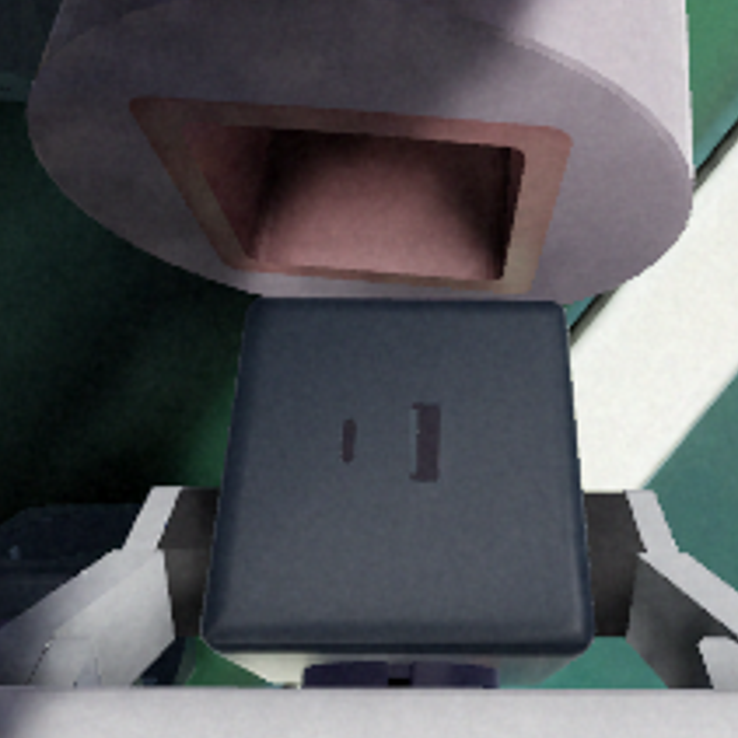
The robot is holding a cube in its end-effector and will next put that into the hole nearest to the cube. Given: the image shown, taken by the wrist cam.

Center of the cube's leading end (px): [409, 355]
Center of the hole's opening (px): [364, 213]
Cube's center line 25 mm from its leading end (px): [406, 476]
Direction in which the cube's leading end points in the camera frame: [0.01, -0.84, 0.54]
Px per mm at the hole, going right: 5.2
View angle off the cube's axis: 65°
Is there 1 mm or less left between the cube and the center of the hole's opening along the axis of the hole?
No
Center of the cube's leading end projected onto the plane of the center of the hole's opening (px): [419, 260]
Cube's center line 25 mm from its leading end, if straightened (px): [396, 480]
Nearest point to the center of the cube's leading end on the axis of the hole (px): [349, 317]
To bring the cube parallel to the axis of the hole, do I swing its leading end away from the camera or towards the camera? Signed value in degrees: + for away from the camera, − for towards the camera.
-8
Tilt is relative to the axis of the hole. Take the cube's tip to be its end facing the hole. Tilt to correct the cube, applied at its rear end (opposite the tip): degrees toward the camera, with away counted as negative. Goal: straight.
-8°
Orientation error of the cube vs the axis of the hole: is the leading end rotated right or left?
Left
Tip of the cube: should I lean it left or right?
Right.
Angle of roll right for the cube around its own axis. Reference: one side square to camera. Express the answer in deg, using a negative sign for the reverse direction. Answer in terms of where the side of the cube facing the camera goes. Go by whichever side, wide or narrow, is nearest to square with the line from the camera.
-2
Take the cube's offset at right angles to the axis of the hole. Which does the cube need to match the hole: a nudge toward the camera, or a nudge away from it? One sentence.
It needs a nudge toward the camera.
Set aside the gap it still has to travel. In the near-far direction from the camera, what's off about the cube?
It's too far from the camera.
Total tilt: 9°
